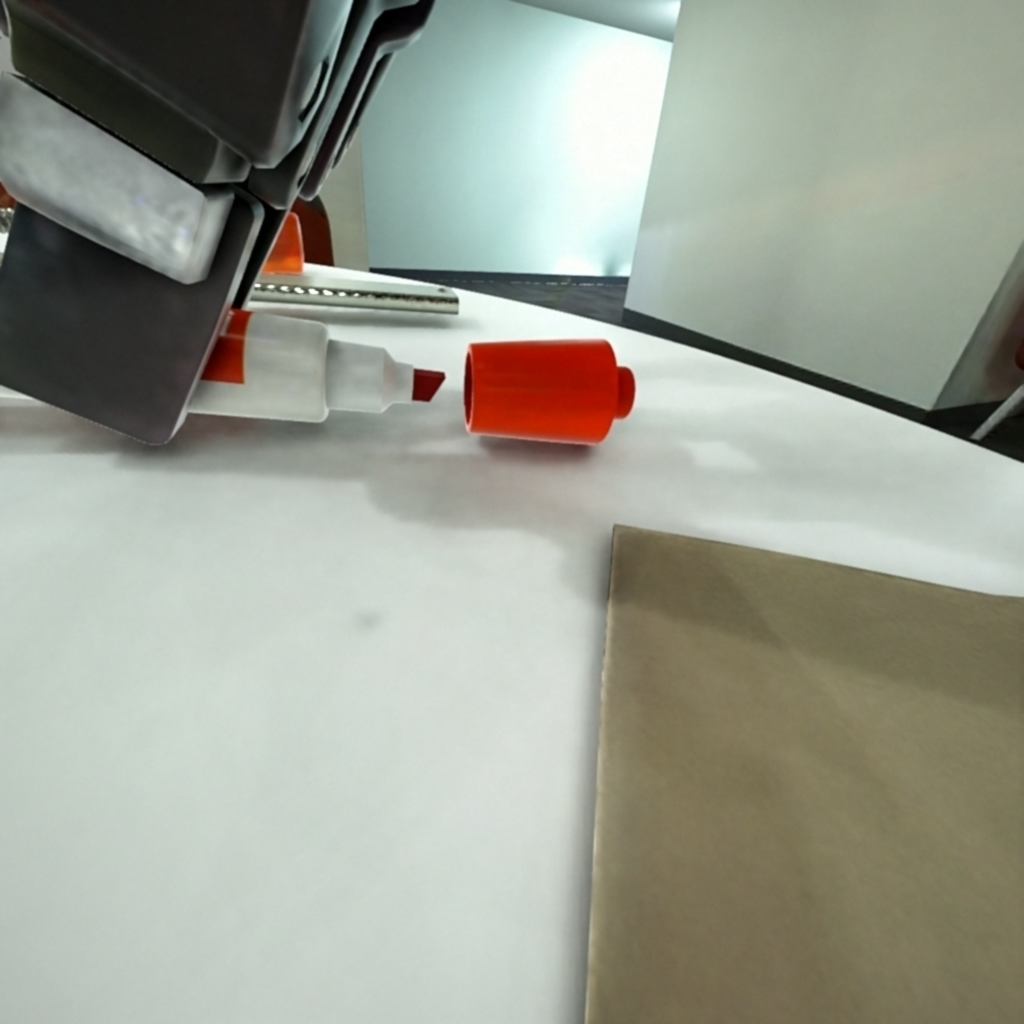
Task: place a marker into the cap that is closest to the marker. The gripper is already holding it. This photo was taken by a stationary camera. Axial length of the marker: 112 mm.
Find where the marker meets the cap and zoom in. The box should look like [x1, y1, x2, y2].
[230, 300, 480, 550]
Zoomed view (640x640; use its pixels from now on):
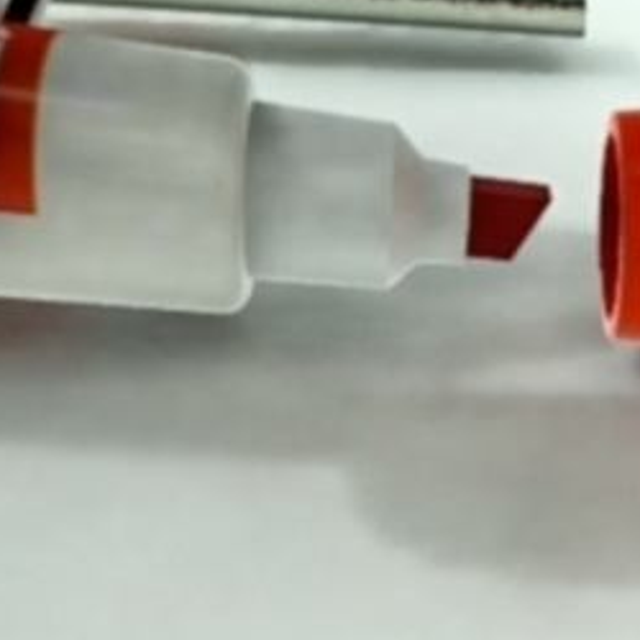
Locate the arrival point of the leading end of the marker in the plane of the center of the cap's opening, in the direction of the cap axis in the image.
x=597, y=214
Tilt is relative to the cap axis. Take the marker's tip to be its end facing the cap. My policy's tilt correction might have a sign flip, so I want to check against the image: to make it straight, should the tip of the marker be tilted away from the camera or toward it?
The tip should be tilted toward the camera.
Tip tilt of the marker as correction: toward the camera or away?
As correction, the tip should be tilted 3° toward the camera.
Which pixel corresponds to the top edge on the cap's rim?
x=610, y=131
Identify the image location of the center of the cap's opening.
x=609, y=227
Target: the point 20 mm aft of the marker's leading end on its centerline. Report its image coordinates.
x=247, y=176
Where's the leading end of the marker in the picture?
x=548, y=212
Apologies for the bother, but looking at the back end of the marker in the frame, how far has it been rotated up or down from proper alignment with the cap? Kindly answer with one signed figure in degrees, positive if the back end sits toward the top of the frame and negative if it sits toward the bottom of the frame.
+5°
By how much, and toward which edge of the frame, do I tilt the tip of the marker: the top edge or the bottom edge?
5° toward the top edge
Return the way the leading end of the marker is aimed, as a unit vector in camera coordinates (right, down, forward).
[0.96, 0.05, 0.27]
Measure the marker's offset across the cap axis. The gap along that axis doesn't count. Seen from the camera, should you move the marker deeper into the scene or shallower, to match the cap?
Shallower
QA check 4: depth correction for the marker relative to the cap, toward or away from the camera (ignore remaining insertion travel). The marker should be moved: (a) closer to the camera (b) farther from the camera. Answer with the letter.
a
